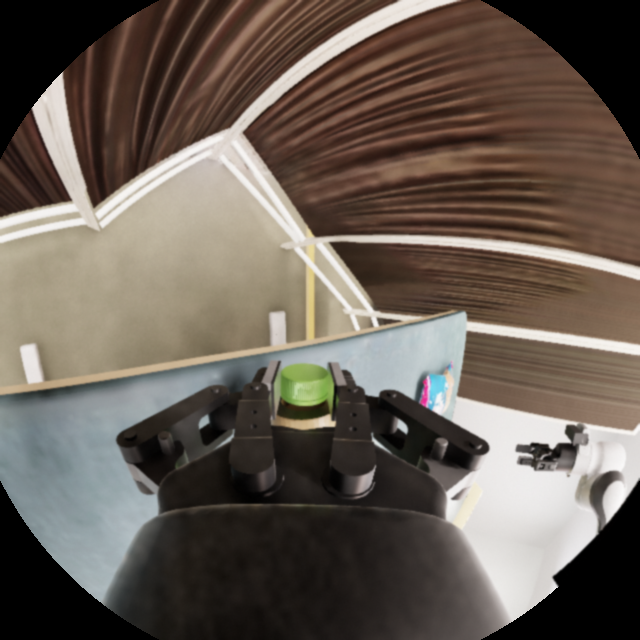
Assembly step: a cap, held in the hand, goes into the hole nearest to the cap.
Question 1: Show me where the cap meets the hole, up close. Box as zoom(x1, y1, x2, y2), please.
zoom(270, 350, 370, 450)
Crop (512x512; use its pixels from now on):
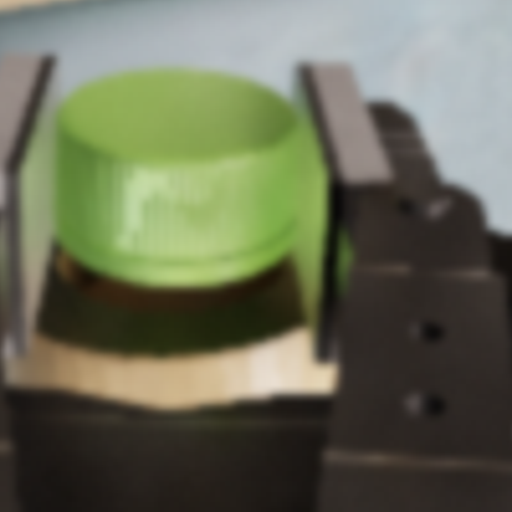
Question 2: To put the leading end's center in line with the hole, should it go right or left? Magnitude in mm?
0.0 mm
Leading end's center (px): (175, 224)
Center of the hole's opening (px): (177, 250)
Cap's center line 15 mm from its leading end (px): (177, 115)
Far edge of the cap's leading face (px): (171, 171)
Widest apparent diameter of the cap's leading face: 243 px
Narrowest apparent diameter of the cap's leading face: 115 px
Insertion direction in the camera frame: [0.05, 0.98, 0.19]
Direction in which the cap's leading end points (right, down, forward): [-0.04, 0.98, 0.19]
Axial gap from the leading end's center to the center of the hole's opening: 6.3 mm
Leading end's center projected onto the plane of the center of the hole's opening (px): (179, 268)
